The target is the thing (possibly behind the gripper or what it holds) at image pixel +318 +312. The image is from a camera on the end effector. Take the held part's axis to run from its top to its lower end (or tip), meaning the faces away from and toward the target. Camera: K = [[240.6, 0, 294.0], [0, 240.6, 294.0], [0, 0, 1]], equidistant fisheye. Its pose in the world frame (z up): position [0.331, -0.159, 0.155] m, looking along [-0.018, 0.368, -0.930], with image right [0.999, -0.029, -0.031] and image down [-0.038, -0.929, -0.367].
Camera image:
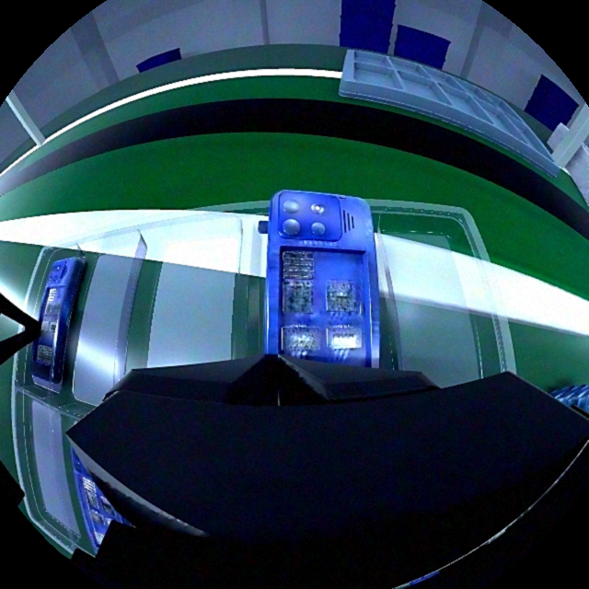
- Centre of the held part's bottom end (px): (314, 318)
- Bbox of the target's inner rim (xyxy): [247, 207, 397, 452]
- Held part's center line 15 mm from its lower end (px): (321, 315)
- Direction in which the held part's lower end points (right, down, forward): [-0.12, 0.16, 0.98]
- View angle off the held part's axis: 12 degrees
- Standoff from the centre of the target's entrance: 17 mm
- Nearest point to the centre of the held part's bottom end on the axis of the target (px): (320, 302)
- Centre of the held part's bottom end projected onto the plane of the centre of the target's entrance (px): (313, 326)
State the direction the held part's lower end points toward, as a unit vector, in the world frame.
[-0.14, 0.21, -0.97]
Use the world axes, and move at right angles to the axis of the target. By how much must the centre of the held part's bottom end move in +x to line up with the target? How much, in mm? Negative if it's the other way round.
3
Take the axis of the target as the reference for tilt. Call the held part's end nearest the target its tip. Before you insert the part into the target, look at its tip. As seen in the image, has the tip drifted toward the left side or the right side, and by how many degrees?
The left side, 11 degrees
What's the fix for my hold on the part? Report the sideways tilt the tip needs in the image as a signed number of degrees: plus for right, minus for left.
11°
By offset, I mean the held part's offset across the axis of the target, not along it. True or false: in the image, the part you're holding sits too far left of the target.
True
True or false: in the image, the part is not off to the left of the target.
False
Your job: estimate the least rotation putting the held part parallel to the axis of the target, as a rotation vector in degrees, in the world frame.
[-12, -8, 0]
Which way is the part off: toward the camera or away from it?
Toward the camera, 9 mm.
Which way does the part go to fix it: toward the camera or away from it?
Away from the camera, 9 mm.
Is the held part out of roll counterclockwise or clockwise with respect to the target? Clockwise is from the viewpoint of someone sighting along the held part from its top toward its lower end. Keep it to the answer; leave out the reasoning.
Clockwise
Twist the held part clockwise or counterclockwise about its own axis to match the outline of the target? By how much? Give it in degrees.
Counterclockwise, 2 degrees
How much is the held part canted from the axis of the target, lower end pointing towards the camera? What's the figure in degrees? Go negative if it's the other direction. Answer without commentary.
-10
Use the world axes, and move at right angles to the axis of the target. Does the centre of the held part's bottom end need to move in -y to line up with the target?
No
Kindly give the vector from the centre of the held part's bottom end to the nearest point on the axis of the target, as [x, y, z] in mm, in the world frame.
[3.4, 8.1, 0.0]
